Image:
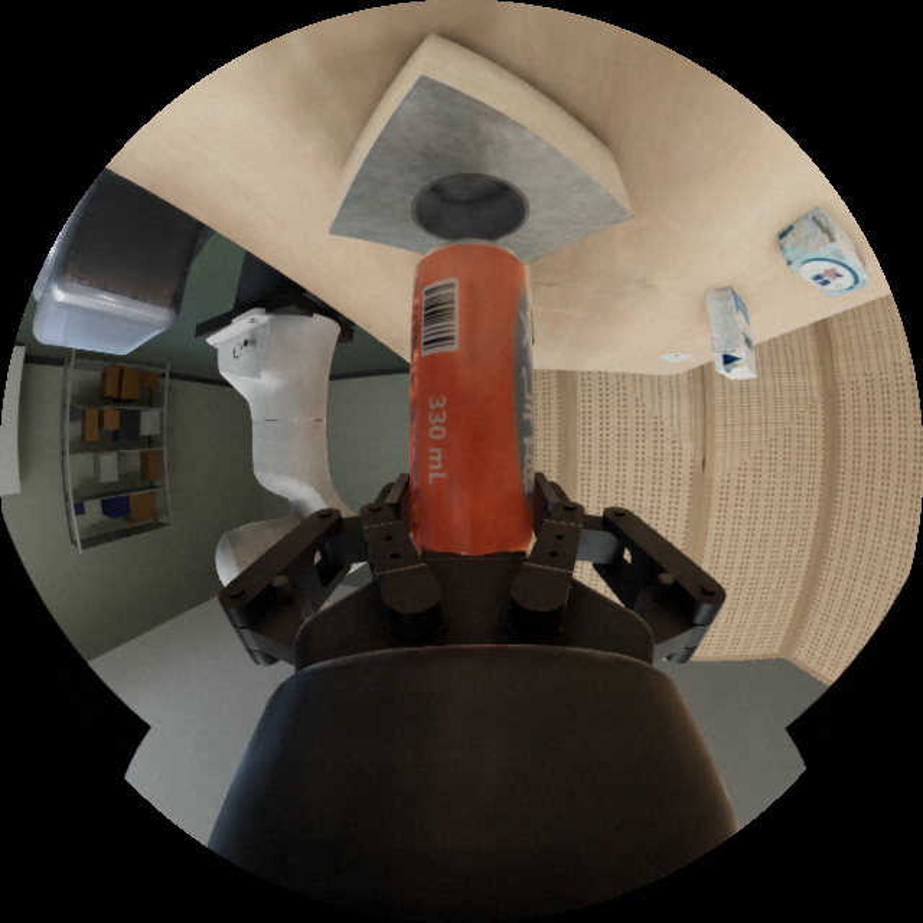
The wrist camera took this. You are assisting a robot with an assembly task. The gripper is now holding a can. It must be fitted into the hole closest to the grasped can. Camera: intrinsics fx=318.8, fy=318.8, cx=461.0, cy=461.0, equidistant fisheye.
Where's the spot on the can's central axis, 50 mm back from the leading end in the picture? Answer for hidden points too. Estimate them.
[471, 354]

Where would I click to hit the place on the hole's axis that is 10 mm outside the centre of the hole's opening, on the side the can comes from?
[470, 226]

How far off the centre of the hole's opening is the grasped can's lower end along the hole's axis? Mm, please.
33.1 mm

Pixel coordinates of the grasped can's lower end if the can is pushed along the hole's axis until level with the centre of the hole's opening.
[469, 217]

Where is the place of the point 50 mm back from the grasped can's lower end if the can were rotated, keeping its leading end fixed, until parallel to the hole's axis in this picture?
[471, 355]

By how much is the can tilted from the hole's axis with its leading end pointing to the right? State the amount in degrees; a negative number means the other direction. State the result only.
0

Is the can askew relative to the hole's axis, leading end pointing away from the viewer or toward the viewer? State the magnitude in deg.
Away, 1°

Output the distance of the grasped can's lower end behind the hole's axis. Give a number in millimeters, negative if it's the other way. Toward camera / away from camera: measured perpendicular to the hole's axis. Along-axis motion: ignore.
3.9

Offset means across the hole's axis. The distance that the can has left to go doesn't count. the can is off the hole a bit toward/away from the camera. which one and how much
away, 3.9 mm
